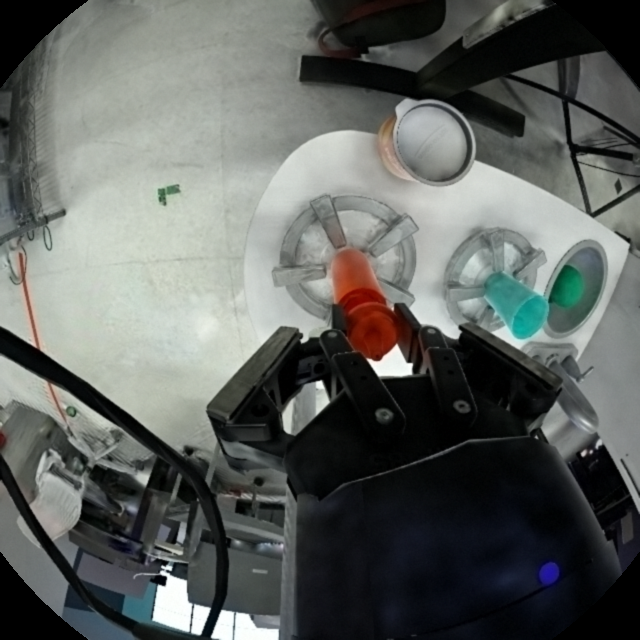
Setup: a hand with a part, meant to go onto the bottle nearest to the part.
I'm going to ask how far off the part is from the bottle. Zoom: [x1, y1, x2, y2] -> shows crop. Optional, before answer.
[310, 260, 440, 390]
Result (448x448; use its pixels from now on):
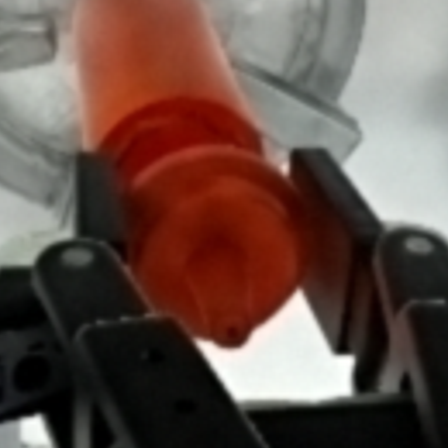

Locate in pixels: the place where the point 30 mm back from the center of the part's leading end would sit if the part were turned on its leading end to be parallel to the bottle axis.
(240, 351)

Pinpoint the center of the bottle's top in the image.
(180, 187)

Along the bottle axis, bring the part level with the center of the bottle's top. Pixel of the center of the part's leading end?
(192, 185)

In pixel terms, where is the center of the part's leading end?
(208, 238)

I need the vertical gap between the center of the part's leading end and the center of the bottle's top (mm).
18.1 mm

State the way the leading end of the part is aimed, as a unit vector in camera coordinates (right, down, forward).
[0.02, -0.39, 0.92]

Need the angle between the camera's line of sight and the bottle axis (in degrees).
33°

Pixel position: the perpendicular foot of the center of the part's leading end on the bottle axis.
(195, 240)

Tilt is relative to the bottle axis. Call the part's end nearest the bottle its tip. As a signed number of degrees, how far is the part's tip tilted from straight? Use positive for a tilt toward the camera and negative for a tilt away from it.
-9°

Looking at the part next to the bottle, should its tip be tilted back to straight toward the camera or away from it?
Its tip should be tilted back toward the camera.

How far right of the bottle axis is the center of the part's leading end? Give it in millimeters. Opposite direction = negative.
2.2
